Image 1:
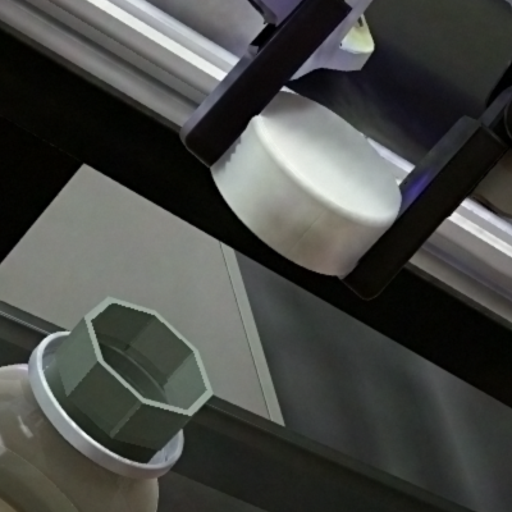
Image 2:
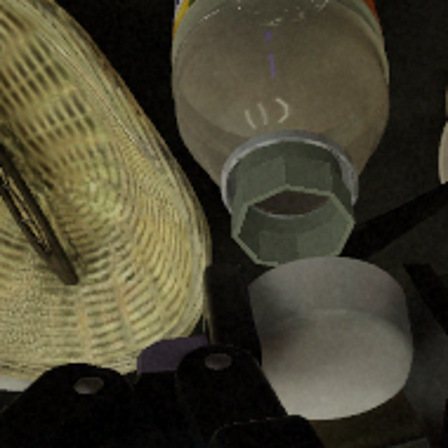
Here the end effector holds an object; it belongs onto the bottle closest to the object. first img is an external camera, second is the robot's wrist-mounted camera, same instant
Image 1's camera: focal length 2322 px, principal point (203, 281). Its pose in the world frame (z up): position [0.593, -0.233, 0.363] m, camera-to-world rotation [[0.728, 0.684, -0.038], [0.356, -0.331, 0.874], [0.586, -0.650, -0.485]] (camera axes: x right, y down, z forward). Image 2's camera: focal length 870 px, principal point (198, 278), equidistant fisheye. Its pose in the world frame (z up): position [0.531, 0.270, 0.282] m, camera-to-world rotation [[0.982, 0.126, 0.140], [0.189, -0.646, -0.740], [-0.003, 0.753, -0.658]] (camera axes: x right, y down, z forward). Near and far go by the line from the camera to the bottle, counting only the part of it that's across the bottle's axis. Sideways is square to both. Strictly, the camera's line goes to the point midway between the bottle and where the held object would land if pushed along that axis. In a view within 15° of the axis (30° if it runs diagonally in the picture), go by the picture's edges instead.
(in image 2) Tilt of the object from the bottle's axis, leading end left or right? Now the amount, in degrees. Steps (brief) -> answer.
Leading end at (320, 315)
10 mm back along its center line: (324, 356)
If it were straight, that would be at (325, 357)
The difference has a component of 0.8 px left
At about 5.31 px/mm, that's 0.8 / 5.31 = 0.2 mm
Its back end leans asin(0.2 / 10) = 1° that way, so its leading end points right
Answer: 1° right
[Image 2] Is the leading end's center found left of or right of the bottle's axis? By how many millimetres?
3.8 mm right
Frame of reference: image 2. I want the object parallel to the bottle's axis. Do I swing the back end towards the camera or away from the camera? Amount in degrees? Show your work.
If it were straight, the object would be seen about 52° from end-on
It's seen about 50° from end-on
Its back end leans 52 - 50 = 2° towards the camera, so its leading end points away from the camera
Answer: 2° away
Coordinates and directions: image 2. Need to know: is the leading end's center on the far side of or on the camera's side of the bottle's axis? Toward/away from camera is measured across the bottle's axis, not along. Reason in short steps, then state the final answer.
Image 2: leading end at (320, 315), bottle at (293, 230)
Image 1: leading end at (284, 206), bottle at (150, 355)
Let g be the gap along the axis, d the offset away from image 2's camera, and s the offset to the right in image 2
s ≈ 3.8 mm
In image 2 it looks 17.1 mm out along the axis: 0.72 g + 0.7 d - 0.01 s = 17.1
In image 1 it looks 36.3 mm out along the axis: 0.86 g - 0.49 d + 0.16 s = 36.3
Solving: g = 35.0 mm, d = -11.5 mm
Answer: camera's side
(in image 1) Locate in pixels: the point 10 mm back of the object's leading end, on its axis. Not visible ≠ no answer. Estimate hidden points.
(317, 168)
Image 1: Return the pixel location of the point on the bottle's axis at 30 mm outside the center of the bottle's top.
(247, 248)
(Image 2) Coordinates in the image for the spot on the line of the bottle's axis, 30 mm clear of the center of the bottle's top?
(303, 332)
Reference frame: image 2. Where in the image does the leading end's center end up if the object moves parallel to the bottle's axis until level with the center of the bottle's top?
(306, 192)
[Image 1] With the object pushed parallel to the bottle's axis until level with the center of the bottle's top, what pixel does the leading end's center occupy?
(172, 330)
